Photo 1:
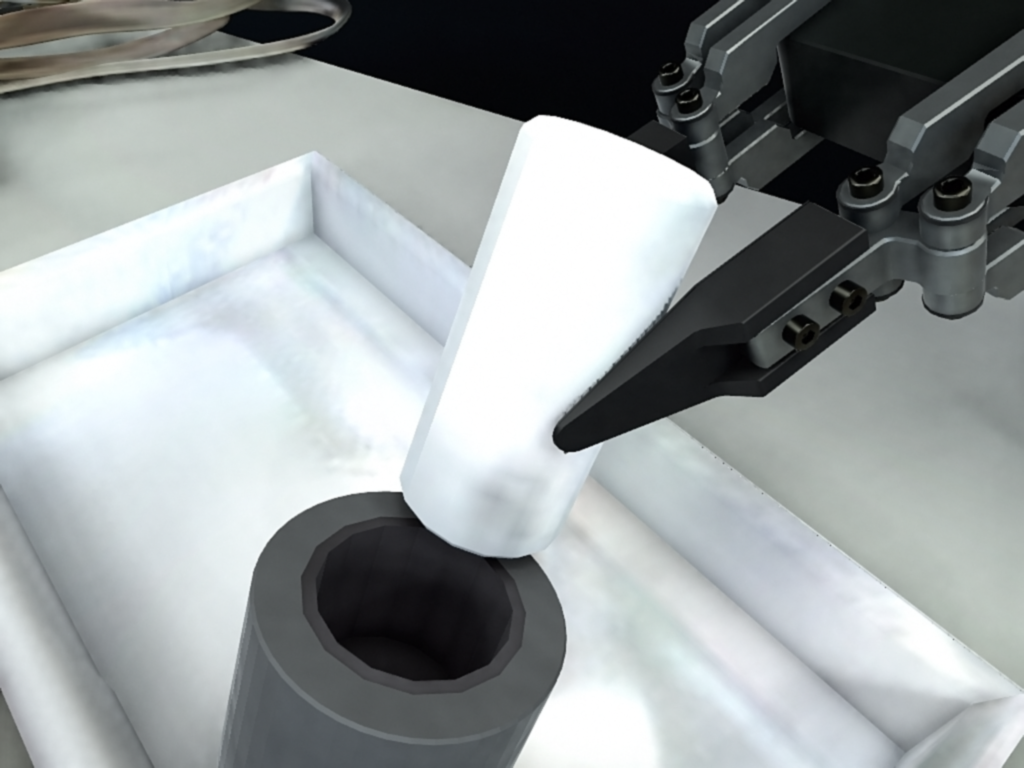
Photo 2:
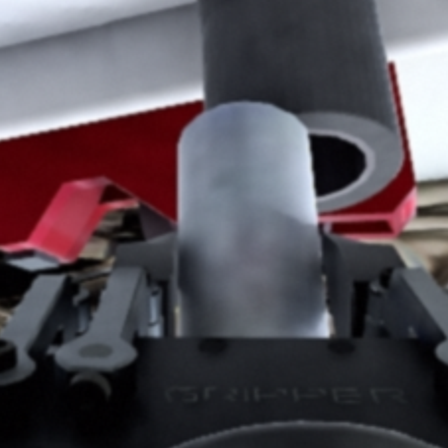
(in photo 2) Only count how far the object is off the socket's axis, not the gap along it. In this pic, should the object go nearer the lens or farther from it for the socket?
Farther
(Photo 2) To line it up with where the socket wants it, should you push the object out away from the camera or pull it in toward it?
Push out
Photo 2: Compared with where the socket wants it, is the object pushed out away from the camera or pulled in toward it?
Pulled in
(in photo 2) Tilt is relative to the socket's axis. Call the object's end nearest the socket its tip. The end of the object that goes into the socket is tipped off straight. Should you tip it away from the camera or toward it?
toward
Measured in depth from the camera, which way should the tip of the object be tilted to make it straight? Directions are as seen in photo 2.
Toward the camera
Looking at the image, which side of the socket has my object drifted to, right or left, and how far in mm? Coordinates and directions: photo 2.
Left, 16.6 mm
